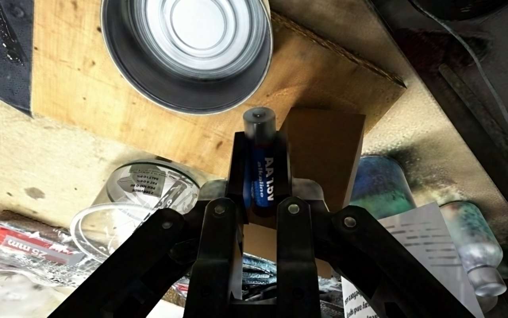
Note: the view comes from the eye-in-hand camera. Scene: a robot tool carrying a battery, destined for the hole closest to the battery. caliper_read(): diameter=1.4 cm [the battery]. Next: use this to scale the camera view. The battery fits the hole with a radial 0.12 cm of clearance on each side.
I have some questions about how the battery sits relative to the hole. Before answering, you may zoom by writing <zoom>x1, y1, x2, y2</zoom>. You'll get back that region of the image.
<zoom>200, 100, 320, 220</zoom>
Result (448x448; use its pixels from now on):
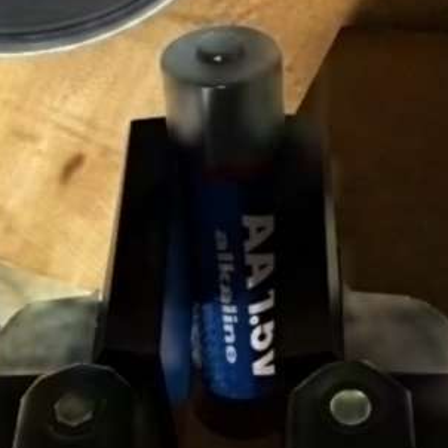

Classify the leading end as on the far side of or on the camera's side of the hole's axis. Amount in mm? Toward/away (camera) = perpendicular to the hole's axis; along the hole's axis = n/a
far side, 1.8 mm
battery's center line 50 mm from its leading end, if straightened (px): (188, 77)
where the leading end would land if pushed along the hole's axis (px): (247, 380)
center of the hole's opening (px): (248, 390)
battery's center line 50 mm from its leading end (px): (219, 44)
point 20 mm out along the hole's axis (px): (229, 294)

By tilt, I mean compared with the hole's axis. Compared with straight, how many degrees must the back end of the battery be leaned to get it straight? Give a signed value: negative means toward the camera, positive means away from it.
-6.6°

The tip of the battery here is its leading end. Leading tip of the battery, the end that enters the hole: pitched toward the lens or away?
Toward the lens
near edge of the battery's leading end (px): (251, 400)

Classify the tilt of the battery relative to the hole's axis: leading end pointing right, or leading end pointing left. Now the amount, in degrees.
left, 4.8°

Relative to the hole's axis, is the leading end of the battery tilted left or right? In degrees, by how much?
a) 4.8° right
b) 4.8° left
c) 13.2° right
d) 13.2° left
b
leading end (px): (244, 364)
